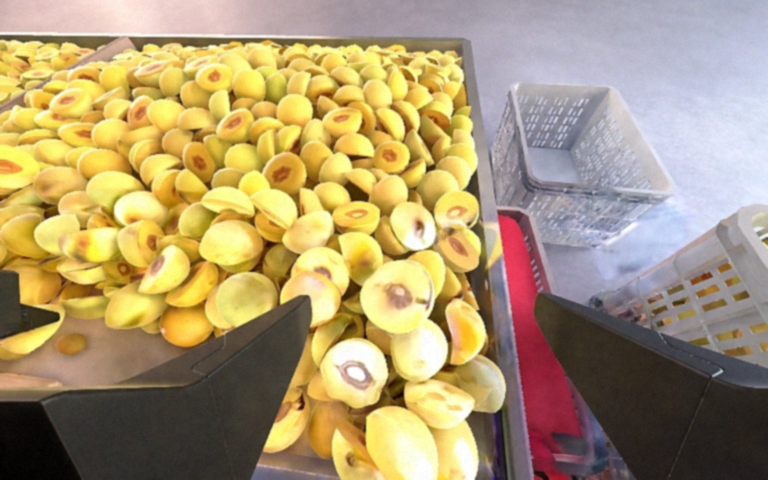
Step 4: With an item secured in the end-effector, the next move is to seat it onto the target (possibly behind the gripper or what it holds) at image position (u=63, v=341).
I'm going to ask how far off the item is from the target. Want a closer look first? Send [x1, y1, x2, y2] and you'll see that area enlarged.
[0, 250, 140, 390]
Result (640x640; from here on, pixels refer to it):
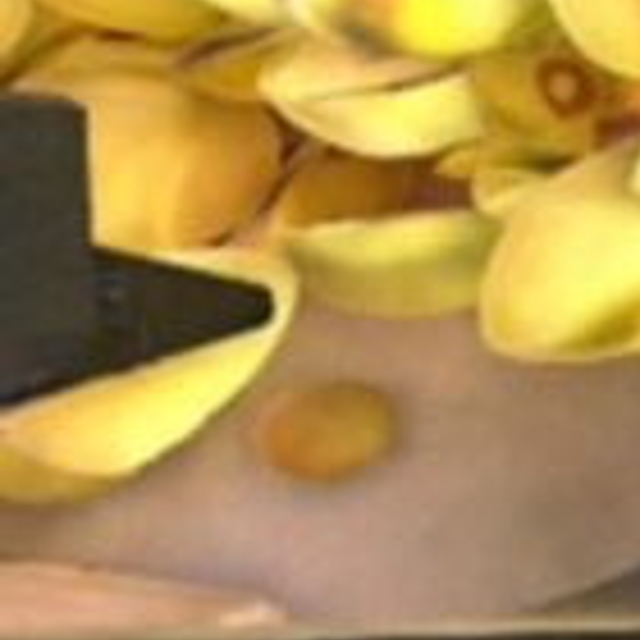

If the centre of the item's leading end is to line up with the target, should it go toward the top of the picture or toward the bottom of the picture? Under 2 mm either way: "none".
down

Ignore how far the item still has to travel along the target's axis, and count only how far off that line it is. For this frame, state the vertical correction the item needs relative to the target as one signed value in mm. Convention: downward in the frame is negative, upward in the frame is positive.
-9 mm

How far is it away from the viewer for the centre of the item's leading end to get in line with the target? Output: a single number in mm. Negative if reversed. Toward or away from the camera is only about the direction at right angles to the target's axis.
1

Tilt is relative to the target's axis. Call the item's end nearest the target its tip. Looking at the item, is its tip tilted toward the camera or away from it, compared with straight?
toward

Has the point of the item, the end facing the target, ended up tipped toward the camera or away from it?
Toward the camera

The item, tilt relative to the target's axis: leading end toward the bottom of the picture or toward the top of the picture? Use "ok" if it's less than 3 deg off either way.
ok

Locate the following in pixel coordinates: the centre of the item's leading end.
(188, 358)

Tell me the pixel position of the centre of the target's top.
(291, 419)

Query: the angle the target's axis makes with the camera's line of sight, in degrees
52 deg

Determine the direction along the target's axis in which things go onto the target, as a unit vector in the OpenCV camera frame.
[0.03, 0.55, 0.84]

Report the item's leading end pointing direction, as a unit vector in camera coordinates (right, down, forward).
[0.27, 0.57, 0.77]

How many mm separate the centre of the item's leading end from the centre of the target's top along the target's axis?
35 mm

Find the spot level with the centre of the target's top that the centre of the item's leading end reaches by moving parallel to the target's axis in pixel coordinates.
(319, 389)
